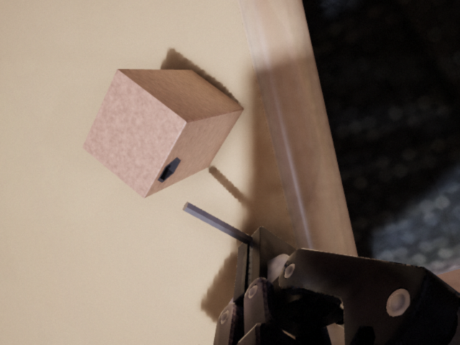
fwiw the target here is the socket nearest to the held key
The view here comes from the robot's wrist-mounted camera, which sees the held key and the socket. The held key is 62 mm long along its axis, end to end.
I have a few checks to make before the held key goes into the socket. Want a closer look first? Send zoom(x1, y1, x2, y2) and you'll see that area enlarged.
zoom(100, 150, 250, 300)
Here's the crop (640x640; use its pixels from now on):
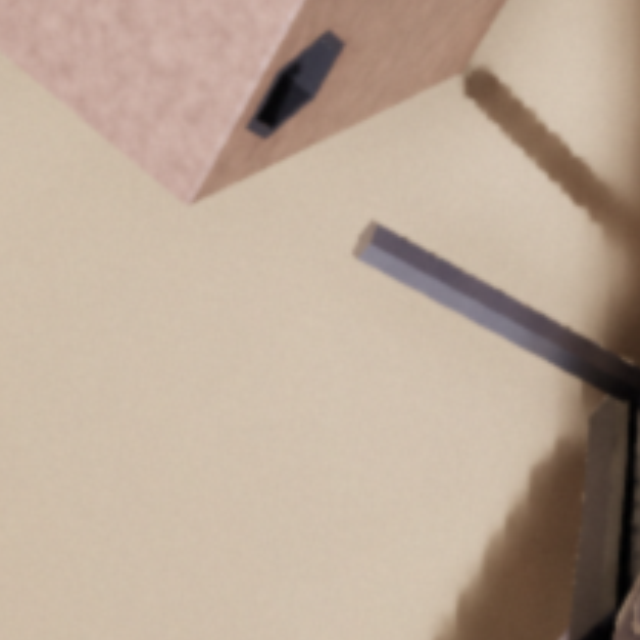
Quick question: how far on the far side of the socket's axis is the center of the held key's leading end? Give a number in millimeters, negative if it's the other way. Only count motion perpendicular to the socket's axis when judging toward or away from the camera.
+12.5
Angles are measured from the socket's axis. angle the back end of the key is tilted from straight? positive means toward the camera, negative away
-30.0°
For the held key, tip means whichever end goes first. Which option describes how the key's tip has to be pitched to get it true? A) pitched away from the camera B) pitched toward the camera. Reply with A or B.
A
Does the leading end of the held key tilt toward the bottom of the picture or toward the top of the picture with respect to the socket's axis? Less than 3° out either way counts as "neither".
Down
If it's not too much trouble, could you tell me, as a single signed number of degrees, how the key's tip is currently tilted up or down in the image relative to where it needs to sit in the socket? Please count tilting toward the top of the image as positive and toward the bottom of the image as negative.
-9.3°
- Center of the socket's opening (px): [296, 85]
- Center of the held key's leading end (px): [364, 239]
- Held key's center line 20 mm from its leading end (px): [535, 332]
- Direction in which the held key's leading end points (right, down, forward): [-0.80, -0.49, -0.34]
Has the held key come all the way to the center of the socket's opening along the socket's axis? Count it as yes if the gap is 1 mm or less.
No
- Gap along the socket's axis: 10.8 mm
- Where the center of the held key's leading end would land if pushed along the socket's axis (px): [278, 169]
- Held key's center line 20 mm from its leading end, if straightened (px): [528, 372]
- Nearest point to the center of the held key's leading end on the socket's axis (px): [389, 159]
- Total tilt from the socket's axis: 31.2°
